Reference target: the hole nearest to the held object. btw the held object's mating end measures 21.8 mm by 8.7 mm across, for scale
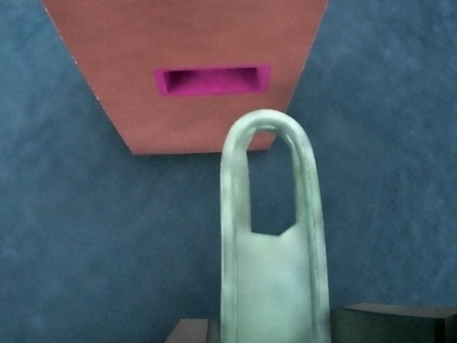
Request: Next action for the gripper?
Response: Shift the held object 11.5 mm to the left. Then push it straight in.
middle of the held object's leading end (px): [262, 115]
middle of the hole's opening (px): [213, 81]
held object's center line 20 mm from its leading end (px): [269, 196]
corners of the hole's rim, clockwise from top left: [162, 71], [264, 66], [258, 90], [167, 94]
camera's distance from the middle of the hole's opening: 8.9 cm
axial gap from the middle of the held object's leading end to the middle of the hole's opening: 11.2 mm
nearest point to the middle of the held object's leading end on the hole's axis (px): [215, 121]
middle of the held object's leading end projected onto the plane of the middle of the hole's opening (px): [257, 75]
